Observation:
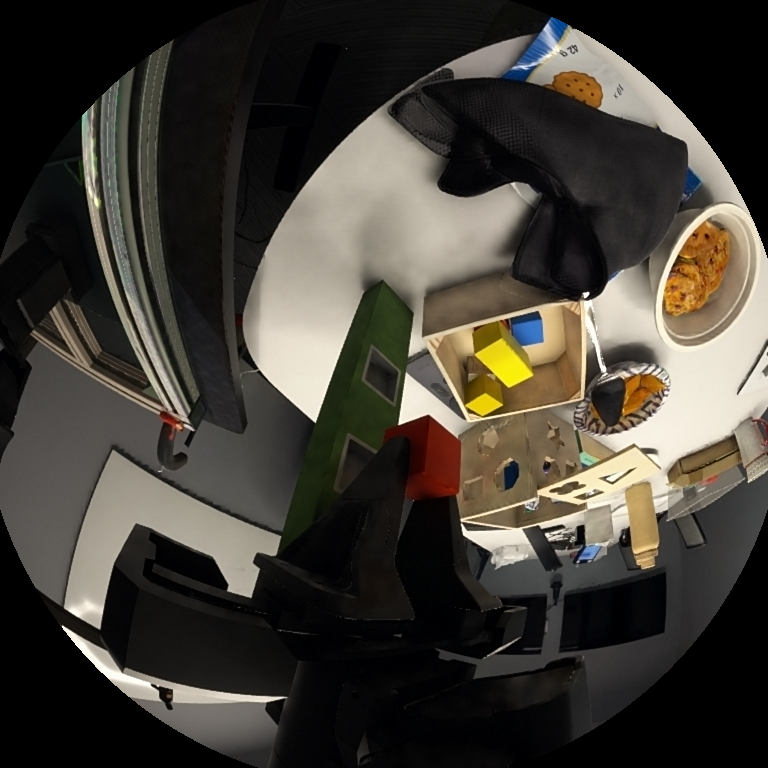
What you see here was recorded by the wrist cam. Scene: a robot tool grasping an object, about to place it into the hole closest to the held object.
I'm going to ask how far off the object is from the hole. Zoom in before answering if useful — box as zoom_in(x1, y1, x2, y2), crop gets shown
zoom_in(310, 400, 520, 610)
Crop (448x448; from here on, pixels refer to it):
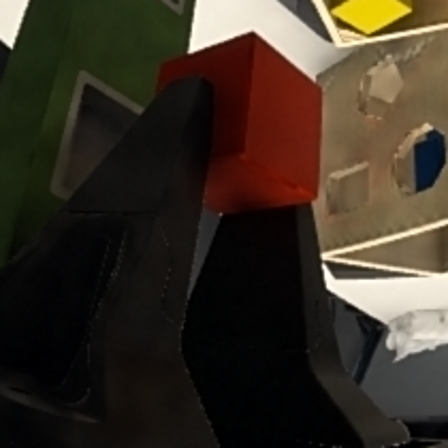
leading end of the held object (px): [190, 140]
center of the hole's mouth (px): [113, 153]
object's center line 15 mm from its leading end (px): [241, 129]
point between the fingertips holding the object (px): [228, 107]
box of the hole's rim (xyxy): [59, 81, 157, 221]
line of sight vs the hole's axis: 45°
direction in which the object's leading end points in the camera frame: [-0.71, 0.35, 0.61]
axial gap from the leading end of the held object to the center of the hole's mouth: 27 mm
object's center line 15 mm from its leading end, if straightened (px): [243, 130]
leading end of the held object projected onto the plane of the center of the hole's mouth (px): [108, 154]
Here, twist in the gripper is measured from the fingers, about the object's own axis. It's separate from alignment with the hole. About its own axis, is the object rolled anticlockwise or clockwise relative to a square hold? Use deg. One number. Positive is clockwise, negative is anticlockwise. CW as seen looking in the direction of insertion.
+1
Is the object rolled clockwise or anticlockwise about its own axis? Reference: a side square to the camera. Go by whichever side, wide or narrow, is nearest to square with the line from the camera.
clockwise
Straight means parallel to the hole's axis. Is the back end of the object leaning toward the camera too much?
Yes
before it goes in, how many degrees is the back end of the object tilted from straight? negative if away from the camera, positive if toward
+2°
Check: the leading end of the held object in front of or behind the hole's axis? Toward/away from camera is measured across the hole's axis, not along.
in front
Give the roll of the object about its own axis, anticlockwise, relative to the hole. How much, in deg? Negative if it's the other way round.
-2
